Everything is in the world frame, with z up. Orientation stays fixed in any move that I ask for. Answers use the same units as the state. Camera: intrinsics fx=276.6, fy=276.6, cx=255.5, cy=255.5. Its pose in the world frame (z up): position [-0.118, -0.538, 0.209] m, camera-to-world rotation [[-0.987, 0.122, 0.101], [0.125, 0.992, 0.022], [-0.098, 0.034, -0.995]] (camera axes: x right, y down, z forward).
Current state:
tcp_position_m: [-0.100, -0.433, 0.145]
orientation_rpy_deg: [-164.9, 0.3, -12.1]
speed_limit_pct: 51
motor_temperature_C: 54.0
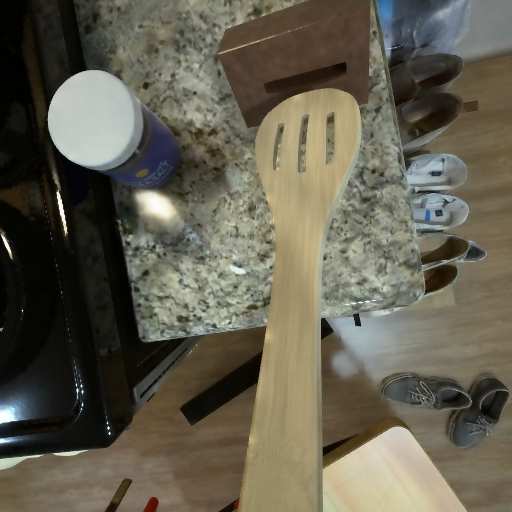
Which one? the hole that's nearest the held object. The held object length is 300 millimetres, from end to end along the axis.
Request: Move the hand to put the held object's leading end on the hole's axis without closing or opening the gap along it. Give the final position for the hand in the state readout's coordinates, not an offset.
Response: [-0.095, -0.432, 0.141]

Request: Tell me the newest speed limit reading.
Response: 51%
